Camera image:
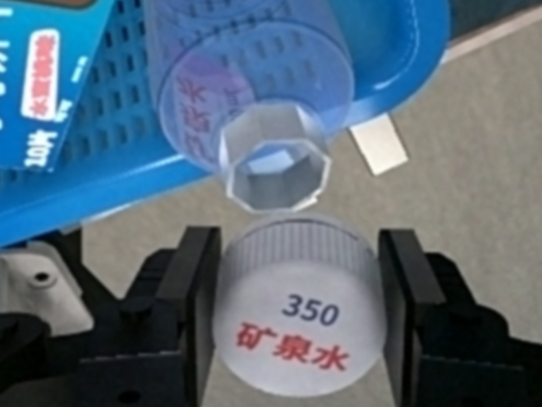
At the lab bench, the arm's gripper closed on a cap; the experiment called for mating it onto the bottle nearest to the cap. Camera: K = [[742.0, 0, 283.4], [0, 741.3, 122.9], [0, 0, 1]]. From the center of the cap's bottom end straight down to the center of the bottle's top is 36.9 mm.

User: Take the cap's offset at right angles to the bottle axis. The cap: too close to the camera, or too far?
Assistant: Too close

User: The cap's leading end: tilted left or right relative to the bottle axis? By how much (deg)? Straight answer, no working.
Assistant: right, 9°

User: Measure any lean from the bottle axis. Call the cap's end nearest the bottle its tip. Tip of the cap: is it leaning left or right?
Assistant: Right.

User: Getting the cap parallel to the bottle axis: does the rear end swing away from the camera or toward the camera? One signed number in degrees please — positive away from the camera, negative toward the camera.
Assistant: +17

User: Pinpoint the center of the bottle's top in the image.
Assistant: [279, 177]

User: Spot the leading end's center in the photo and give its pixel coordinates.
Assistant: [299, 278]

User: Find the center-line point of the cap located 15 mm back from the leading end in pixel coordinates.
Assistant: [299, 329]

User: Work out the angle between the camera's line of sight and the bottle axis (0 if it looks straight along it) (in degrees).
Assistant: 47°

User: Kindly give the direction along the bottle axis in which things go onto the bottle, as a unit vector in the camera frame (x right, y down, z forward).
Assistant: [-0.20, -0.65, 0.73]

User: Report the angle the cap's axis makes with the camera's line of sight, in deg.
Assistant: 38°

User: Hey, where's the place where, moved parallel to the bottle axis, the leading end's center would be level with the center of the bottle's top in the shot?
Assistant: [265, 155]

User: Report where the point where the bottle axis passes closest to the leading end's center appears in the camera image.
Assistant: [313, 299]

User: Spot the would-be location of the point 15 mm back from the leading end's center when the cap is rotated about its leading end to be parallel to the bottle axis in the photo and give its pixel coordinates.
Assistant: [316, 341]
